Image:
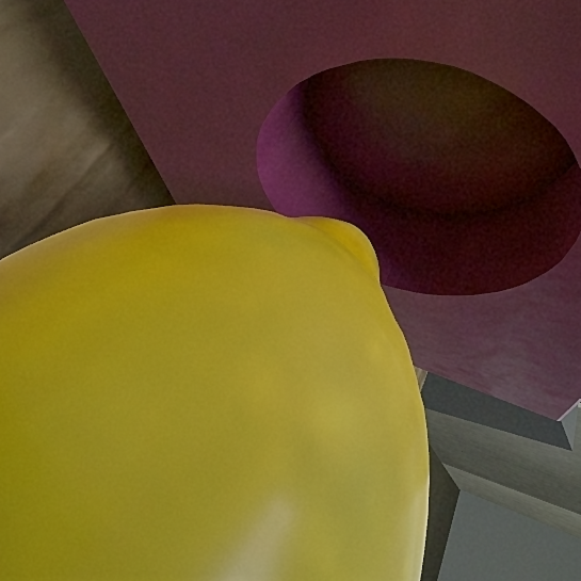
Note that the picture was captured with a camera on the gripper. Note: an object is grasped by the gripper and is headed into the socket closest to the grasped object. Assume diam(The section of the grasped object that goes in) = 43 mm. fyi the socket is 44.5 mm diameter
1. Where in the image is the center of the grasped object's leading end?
(355, 232)
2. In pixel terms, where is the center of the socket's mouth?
(387, 203)
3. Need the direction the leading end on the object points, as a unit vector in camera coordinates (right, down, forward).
[0.67, -0.66, 0.33]
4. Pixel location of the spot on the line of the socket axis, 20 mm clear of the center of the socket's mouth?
(335, 314)
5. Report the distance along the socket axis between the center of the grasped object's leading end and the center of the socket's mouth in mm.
5.5 mm
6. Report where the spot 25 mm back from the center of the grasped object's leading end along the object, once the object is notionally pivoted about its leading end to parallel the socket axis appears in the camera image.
(279, 385)
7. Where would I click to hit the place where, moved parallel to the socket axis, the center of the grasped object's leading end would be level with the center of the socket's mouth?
(368, 206)
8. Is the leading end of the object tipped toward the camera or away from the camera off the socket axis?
toward
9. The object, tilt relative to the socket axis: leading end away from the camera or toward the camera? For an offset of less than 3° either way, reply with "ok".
toward
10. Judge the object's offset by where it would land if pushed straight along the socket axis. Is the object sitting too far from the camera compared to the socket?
Yes
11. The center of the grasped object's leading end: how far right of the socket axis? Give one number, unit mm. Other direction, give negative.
-2.3
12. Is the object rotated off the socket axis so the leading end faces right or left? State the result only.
right
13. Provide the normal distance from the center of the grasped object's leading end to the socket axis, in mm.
3.3 mm
